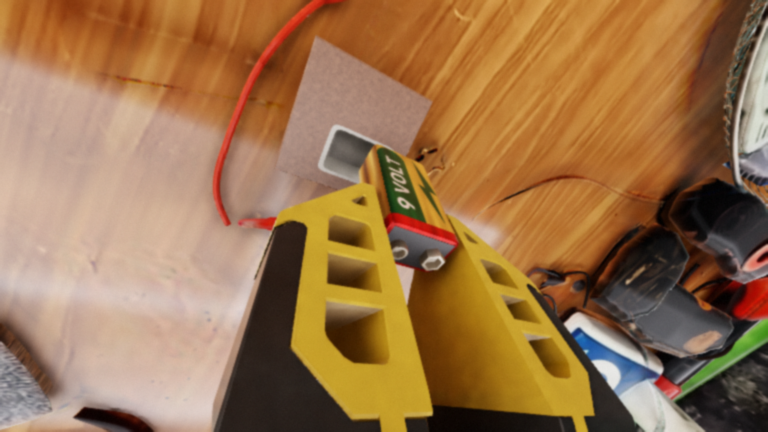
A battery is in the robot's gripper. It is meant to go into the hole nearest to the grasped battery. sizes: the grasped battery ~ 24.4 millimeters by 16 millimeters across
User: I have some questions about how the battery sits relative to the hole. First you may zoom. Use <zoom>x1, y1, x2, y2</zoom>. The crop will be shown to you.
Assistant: <zoom>280, 110, 480, 310</zoom>
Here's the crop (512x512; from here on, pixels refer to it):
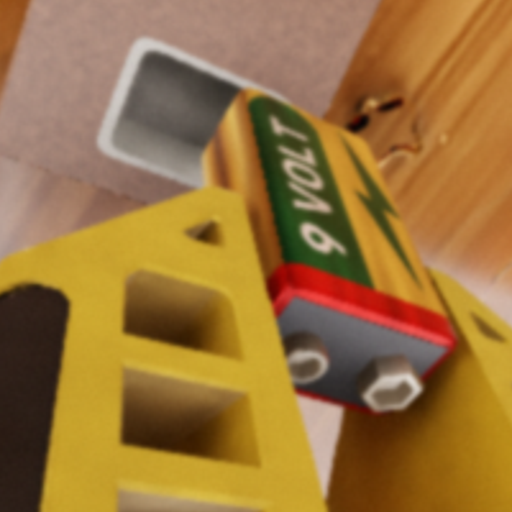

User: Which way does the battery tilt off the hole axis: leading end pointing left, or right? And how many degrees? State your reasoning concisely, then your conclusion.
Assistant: Leading end at [285, 152]
30 mm back along its center line: [319, 272]
If it were straight, that would be at [350, 223]
The difference has a component of 26.6 px left
At about 7.4 px/mm, that's 26.6 / 7.4 = 3.6 mm
Its back end leans asin(3.6 / 30) = 7° that way, so its leading end points right
So: 7° right

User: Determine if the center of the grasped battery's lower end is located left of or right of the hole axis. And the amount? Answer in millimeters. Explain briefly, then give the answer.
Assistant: Leading end at [285, 152], hole at [196, 125]
Gap along the axis ≈ 24.4 mm
Pushed straight in, it lands at [250, 114]
Its miss has a component of 53.9 px right
Scale that way ≈ 5.1 px/mm
Offset = 53.9 / 5.1 = 10.6 mm
So: 10.6 mm right

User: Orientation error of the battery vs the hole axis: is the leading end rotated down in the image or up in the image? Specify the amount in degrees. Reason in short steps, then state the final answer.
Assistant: Leading end at [285, 152]
30 mm back along its center line: [319, 272]
If it were straight, that would be at [350, 223]
The difference has a component of 48.7 px down in the image
At about 7.01 px/mm, that's 48.7 / 7.01 = 6.9 mm
Its back end leans asin(6.9 / 30) = 13° that way, so its leading end points up in the image
So: 13° up

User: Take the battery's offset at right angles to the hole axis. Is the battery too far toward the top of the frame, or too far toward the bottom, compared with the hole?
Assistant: Too far toward the top

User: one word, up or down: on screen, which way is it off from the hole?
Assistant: up

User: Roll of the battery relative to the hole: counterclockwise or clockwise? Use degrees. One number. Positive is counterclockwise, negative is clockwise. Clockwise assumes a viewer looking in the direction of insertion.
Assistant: -1

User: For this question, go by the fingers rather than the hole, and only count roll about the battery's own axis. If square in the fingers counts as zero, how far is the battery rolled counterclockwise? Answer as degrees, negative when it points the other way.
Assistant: -2

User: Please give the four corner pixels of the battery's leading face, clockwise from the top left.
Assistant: [242, 80], [372, 141], [320, 213], [196, 163]

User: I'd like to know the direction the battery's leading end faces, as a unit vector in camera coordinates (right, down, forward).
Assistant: [-0.13, -0.65, 0.75]
